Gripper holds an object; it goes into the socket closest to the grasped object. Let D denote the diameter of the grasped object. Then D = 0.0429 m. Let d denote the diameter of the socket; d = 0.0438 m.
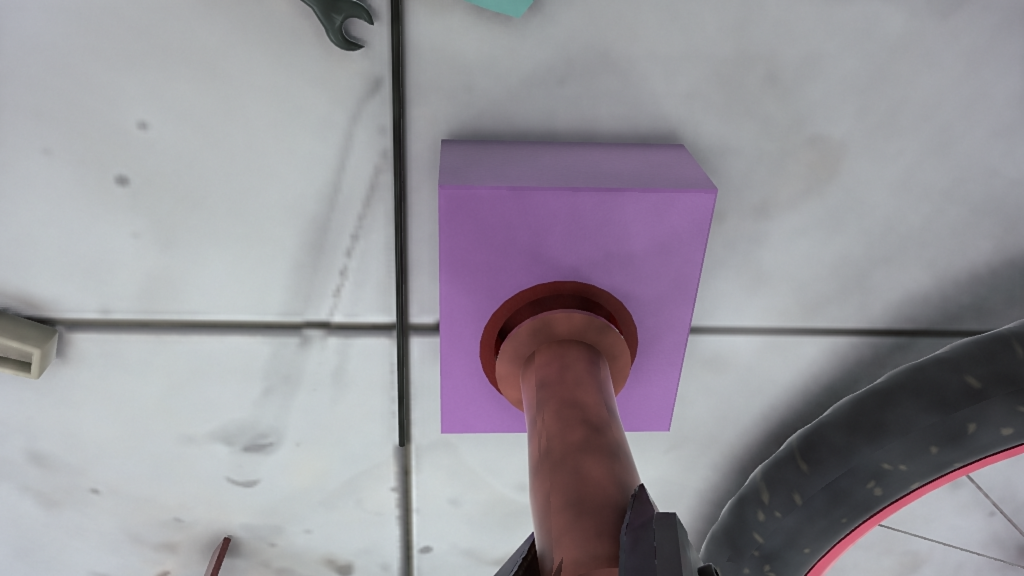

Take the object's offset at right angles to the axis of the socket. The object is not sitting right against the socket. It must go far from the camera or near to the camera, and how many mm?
Far from the camera, by 3.3 mm.
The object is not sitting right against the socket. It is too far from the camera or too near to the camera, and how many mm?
Too near to the camera, by 3.3 mm.
